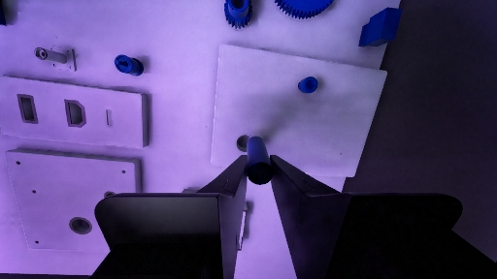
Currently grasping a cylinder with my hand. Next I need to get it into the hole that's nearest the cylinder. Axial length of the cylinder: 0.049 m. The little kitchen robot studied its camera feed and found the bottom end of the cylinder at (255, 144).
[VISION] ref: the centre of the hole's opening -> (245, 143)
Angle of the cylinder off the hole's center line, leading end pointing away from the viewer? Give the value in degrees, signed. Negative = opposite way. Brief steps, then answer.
Leading end at (255, 144)
30 mm back along its center line: (258, 159)
If it were straight, that would be at (260, 156)
The difference has a component of 2.5 px away from the viewer
At about 1.31 px/mm, that's 2.5 / 1.31 = 1.9 mm
Its rear end leans asin(1.9 / 30) = 4° that way, so its leading end points toward the viewer
So: -4
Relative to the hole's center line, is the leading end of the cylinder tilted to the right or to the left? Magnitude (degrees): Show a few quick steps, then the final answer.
Leading end at (255, 144)
30 mm back along its center line: (258, 159)
If it were straight, that would be at (260, 156)
The difference has a component of 3.3 px to the left
At about 1.41 px/mm, that's 3.3 / 1.41 = 2.3 mm
Its rear end leans asin(2.3 / 30) = 4° that way, so its leading end points to the right
So: 4° right
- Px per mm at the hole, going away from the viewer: 1.0
